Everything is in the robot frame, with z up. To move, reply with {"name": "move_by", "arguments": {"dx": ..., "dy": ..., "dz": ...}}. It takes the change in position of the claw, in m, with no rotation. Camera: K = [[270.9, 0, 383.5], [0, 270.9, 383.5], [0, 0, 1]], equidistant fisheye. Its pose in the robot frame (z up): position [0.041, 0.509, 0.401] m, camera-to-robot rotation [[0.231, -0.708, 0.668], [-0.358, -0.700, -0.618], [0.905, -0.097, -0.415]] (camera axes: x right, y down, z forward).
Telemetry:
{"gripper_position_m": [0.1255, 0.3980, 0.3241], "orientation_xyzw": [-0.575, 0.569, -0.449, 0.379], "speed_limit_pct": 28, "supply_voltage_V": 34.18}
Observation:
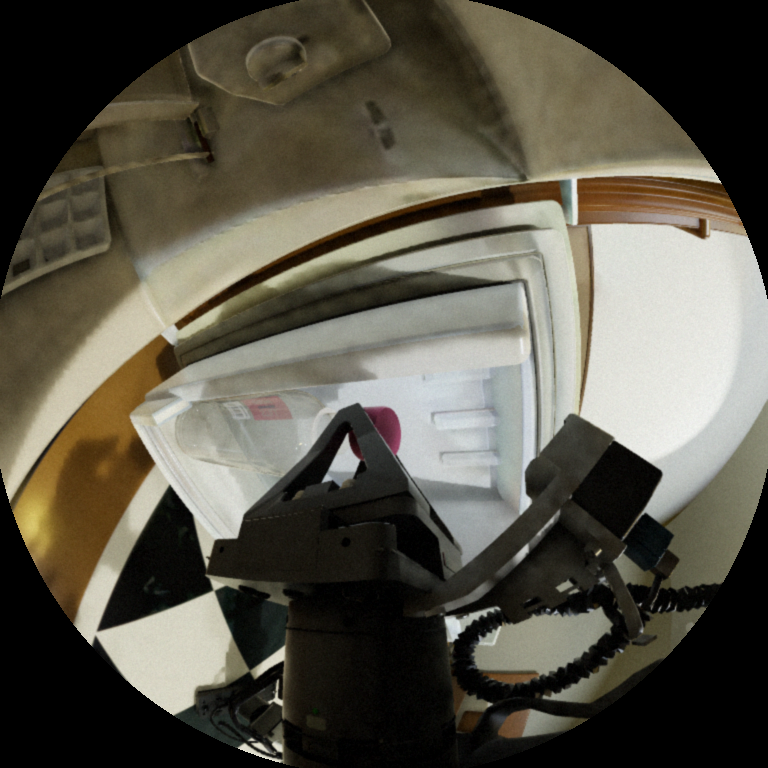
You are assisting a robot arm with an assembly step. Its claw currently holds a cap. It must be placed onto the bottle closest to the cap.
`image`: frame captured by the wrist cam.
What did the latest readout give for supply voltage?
34.18 V
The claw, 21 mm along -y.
{"name": "move_by", "arguments": {"dx": 0.0000, "dy": -0.0210, "dz": 0.0000}}
